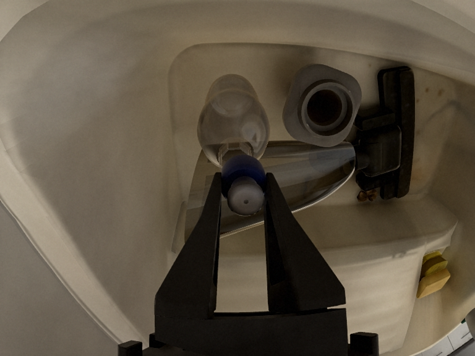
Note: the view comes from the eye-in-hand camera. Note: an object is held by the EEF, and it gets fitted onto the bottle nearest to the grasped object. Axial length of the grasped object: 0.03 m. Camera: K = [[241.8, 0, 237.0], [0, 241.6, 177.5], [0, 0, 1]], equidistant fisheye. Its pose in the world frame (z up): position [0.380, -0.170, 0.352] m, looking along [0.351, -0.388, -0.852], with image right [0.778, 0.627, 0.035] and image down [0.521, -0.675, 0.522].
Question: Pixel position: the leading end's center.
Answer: [242, 175]
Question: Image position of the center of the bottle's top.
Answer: [235, 162]
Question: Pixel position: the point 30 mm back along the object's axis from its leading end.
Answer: [246, 201]
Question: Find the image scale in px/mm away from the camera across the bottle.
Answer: 1.5
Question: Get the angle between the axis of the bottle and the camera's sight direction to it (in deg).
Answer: 28 deg
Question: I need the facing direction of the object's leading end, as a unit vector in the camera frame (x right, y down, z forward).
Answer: [-0.04, -0.44, 0.90]
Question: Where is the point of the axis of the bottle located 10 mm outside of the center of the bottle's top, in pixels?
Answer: [236, 171]
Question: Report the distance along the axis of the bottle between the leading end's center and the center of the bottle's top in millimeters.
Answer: 3.3 mm
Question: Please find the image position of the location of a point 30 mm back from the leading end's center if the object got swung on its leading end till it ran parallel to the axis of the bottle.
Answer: [245, 206]
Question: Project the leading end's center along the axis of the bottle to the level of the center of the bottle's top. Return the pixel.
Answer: [242, 172]
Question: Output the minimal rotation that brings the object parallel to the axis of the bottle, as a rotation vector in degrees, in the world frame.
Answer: [4, 3, 0]
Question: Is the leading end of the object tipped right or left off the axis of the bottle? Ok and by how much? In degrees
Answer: Left, 1 deg
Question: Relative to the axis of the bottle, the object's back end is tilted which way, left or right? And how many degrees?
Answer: Right, 1 deg
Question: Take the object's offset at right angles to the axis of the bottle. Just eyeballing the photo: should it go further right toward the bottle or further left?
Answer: It should go further left.
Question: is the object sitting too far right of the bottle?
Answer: yes
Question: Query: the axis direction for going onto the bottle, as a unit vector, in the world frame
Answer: [0.00, 0.00, -1.00]
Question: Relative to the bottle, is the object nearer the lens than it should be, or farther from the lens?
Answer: Farther
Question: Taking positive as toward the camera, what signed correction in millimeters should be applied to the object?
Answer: +7.2 mm
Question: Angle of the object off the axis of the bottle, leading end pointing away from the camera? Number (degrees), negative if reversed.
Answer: 5
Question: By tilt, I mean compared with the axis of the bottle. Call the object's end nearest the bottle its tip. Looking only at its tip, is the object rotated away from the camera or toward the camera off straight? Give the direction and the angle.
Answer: Away from the camera, 5°
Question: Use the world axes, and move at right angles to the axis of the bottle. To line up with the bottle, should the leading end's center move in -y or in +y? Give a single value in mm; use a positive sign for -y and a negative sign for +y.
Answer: -2.8
